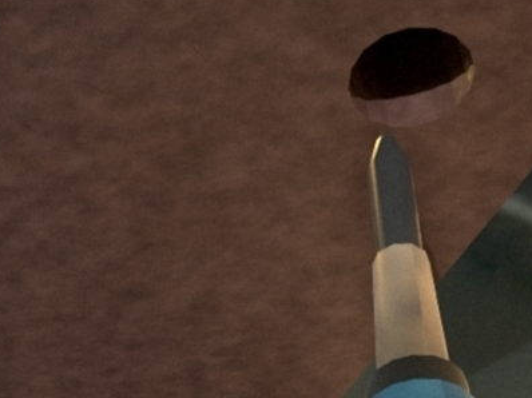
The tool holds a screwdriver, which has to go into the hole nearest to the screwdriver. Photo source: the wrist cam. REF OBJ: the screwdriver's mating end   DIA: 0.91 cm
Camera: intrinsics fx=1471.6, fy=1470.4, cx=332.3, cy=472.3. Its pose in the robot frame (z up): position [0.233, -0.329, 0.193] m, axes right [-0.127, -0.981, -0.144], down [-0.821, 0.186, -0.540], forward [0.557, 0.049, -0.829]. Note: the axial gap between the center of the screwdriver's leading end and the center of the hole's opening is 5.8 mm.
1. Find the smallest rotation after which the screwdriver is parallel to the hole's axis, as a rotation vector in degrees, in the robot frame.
[0, -5, 4]
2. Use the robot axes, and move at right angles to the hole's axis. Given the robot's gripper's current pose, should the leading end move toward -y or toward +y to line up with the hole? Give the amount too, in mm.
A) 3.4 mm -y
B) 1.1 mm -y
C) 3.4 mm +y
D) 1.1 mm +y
A
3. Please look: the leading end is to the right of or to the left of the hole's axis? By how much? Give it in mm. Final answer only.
left, 3.5 mm
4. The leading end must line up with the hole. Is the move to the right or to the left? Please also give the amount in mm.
right, 3.5 mm
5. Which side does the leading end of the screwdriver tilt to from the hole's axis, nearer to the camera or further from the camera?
further
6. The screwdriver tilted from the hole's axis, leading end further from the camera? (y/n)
yes
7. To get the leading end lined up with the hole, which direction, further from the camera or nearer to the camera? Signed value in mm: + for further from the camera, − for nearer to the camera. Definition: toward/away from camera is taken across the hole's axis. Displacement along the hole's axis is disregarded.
-1.2
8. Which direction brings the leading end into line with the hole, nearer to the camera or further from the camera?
nearer
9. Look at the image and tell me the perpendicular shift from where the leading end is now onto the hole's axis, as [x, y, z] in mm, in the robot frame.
[0.0, -3.4, 1.4]
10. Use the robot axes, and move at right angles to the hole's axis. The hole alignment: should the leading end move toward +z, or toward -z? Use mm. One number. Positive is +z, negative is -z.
1.4
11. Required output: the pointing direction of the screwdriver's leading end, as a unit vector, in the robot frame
[0.99, -0.06, -0.08]
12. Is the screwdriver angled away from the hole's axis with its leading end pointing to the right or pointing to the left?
right
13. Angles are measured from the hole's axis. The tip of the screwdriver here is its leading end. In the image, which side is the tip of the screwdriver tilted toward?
Right
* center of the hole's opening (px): (411, 78)
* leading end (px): (386, 141)
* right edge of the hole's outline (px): (474, 63)
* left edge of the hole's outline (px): (349, 94)
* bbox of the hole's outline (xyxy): [349, 27, 473, 126]
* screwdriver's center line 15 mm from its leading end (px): (399, 255)
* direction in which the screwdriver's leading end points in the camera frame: [-0.05, -0.78, 0.62]
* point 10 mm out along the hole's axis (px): (429, 155)
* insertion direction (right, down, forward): [-0.13, -0.82, 0.56]
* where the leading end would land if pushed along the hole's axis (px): (377, 98)
